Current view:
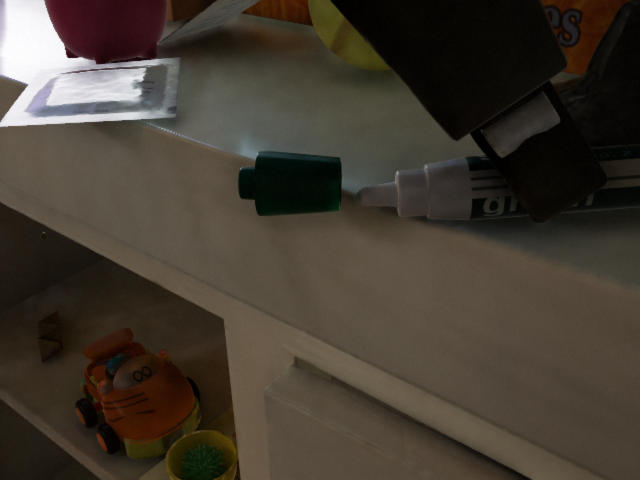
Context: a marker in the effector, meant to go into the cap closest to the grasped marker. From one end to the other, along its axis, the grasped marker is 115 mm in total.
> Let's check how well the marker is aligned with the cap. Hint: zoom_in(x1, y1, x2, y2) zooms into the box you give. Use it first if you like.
zoom_in(310, 100, 480, 270)
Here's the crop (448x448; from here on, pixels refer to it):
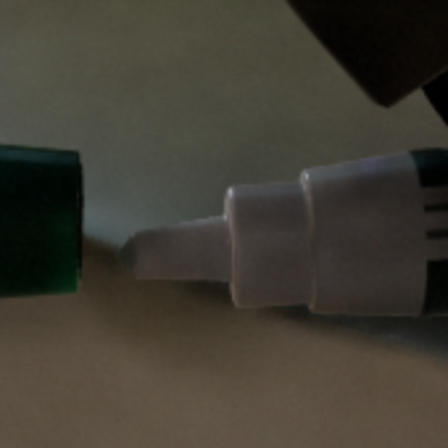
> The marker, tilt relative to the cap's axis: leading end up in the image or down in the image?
down
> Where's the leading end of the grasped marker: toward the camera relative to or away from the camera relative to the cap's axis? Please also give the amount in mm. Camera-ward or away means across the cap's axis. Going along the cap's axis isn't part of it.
Unclear from this view: probably between 8.0 mm toward and 17.0 mm away. A closer look or another angle would help.
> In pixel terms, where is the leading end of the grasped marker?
(116, 256)
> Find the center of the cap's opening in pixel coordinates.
(80, 222)
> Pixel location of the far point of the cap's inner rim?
(82, 223)
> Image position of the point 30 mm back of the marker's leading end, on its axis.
(401, 234)
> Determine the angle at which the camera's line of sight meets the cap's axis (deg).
87°
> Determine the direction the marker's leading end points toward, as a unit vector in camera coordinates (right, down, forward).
[-1.00, 0.07, 0.05]
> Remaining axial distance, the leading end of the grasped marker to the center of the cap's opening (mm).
3.9 mm
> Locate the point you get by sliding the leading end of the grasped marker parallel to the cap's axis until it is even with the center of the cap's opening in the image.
(79, 255)
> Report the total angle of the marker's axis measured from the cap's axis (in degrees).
5°
